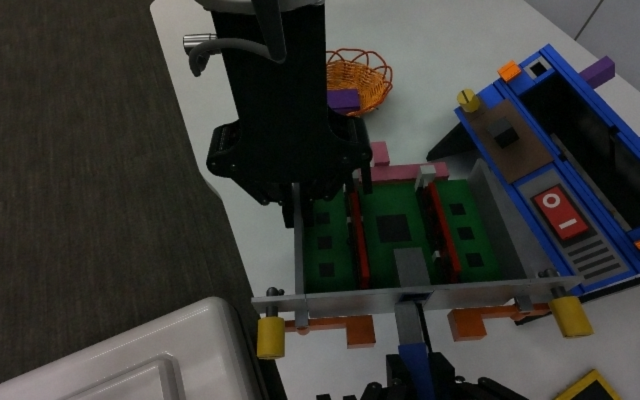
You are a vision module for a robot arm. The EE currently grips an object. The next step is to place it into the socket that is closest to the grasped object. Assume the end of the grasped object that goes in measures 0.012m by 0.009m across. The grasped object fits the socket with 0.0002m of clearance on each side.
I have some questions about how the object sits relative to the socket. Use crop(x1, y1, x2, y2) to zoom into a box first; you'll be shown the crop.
crop(360, 270, 490, 400)
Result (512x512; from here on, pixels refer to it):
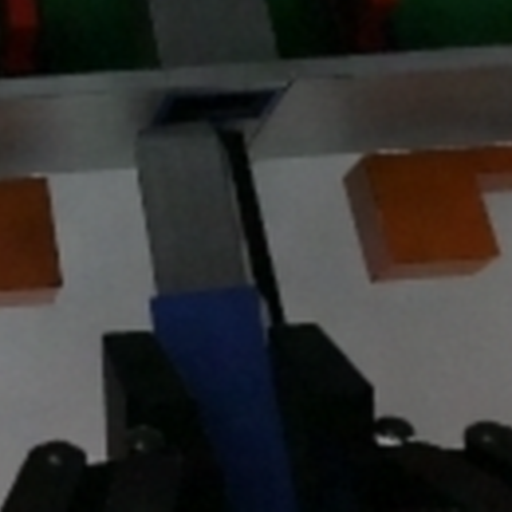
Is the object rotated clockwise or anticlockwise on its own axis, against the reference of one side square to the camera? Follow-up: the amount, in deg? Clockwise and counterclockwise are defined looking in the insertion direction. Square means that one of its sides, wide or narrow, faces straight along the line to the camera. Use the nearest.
Anticlockwise, 7°
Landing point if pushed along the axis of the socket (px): (173, 113)
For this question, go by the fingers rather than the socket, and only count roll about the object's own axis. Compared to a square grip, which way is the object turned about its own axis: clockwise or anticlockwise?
Anticlockwise
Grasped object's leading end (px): (177, 130)
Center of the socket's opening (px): (218, 107)
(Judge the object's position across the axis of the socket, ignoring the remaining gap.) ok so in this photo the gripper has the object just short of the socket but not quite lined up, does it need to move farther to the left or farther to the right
farther to the right
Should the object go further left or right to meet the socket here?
right
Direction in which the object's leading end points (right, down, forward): [-0.04, -0.82, 0.58]
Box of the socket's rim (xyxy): [167, 92, 271, 122]
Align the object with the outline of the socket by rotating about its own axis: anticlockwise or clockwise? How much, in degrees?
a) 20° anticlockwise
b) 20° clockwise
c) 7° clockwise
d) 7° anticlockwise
b
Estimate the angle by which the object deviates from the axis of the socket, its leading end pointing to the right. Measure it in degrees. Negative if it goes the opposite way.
+1
